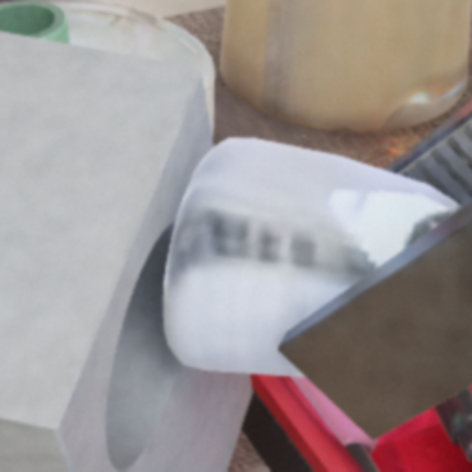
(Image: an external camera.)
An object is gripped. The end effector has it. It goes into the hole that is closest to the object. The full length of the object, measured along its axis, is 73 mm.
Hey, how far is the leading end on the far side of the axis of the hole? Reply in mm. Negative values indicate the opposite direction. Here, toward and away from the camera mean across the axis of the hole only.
12.4
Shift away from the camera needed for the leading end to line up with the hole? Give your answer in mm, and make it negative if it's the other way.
-12.4
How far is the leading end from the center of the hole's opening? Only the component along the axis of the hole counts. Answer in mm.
1.3 mm
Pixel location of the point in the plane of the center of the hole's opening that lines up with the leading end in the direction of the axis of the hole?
[193, 247]
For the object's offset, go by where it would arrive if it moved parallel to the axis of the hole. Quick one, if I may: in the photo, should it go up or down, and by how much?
Down, 18.1 mm
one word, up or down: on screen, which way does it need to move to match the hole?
down
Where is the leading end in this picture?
[200, 248]
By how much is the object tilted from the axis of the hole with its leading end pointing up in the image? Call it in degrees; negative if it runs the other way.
-1
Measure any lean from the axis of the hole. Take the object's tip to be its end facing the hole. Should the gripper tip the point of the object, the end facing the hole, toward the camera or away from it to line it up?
Toward the camera
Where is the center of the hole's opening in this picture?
[153, 343]
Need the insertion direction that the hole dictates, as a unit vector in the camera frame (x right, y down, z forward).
[-0.98, -0.19, 0.09]
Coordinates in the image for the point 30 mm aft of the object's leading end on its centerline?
[360, 276]
